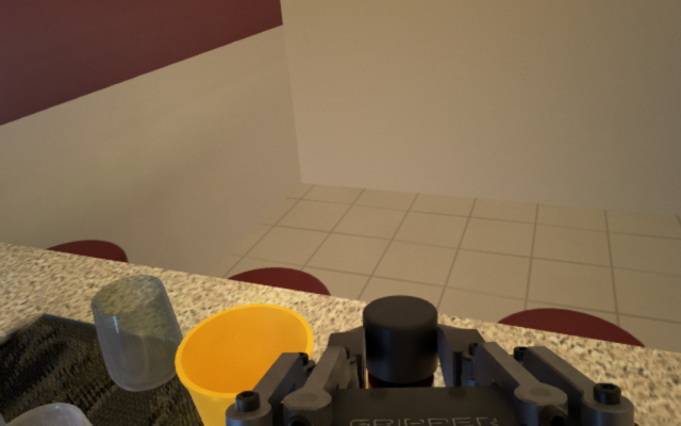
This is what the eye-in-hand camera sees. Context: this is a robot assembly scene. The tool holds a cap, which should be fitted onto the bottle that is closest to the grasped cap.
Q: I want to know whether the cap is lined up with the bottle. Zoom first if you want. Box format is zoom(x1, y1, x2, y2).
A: zoom(320, 286, 460, 426)
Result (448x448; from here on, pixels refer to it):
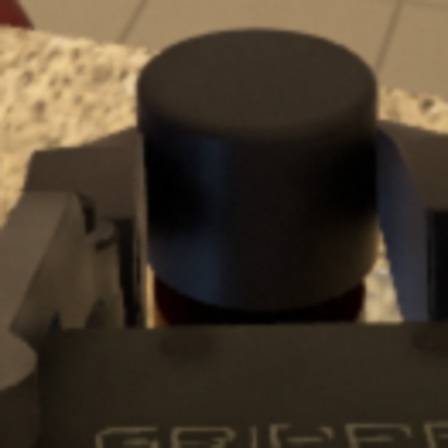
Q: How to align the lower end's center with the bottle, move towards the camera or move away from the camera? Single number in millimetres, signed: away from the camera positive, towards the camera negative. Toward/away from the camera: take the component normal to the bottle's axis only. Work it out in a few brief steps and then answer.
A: Lower end at [259, 242], bottle at [257, 277]
Gap along the axis ≈ 4.2 mm
Pushed straight on, it lands at [260, 266]
Its miss has a component of 10.9 px away from the camera
Scale that way ≈ 5.47 px/mm
Offset = 10.9 / 5.47 = 2.0 mm
So: -2.0
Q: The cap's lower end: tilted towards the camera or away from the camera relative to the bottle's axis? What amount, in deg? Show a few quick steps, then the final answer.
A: If it were straight, the cap would be seen about 47° from end-on
It's seen about 58° from end-on
Its upper end leans 58 - 47 = 11° away from the camera, so its lower end points towards the camera
So: 11° towards
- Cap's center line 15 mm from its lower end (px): [257, 139]
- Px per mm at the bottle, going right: 7.7
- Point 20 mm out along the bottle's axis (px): [254, 157]
